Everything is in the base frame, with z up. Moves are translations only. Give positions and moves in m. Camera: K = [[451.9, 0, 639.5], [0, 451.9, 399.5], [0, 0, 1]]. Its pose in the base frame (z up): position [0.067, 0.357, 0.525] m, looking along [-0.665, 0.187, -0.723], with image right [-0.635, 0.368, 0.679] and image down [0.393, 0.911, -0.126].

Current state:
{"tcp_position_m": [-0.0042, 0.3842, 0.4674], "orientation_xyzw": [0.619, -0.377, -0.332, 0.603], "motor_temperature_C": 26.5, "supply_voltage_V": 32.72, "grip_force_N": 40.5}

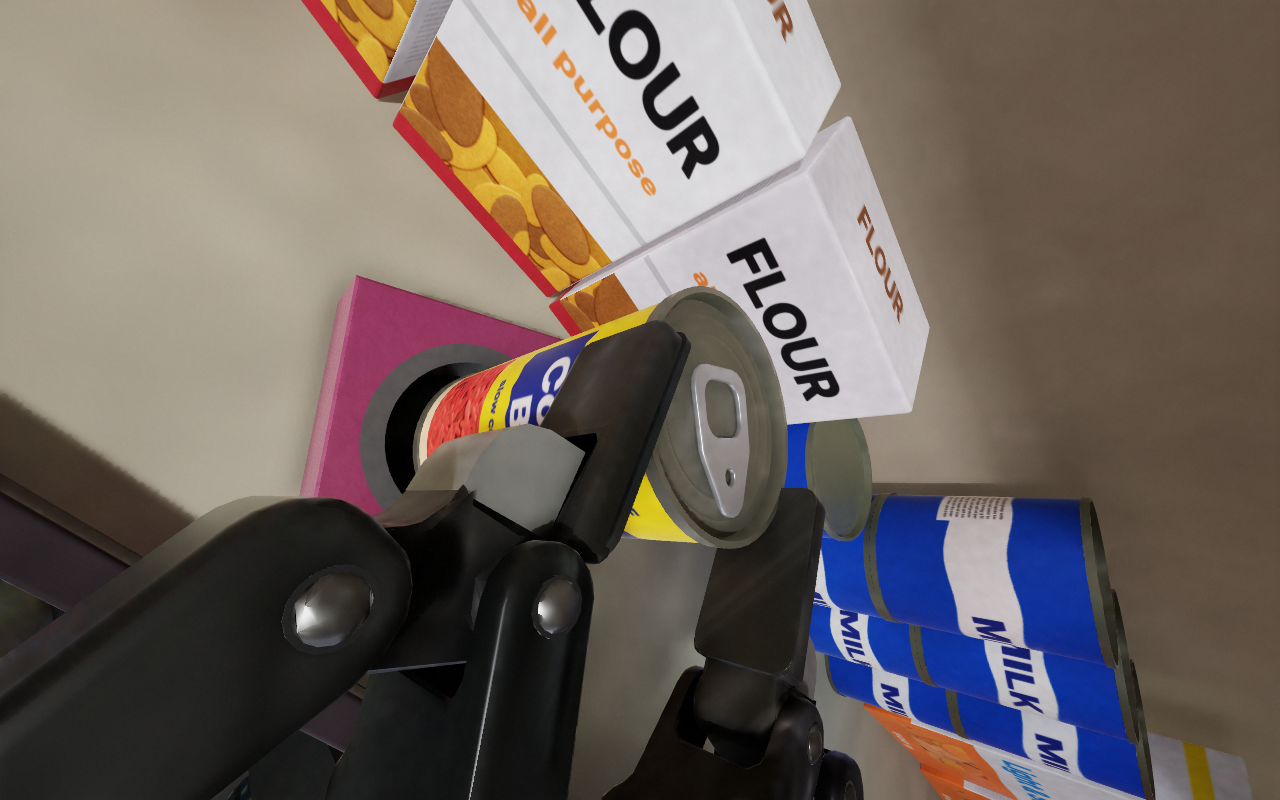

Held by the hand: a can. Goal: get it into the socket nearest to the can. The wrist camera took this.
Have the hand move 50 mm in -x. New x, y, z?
[-0.0542, 0.3842, 0.4674]
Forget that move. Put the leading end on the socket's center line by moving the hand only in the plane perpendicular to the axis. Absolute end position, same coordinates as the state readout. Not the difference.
[-0.0007, 0.3789, 0.4674]
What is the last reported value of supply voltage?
32.72 V
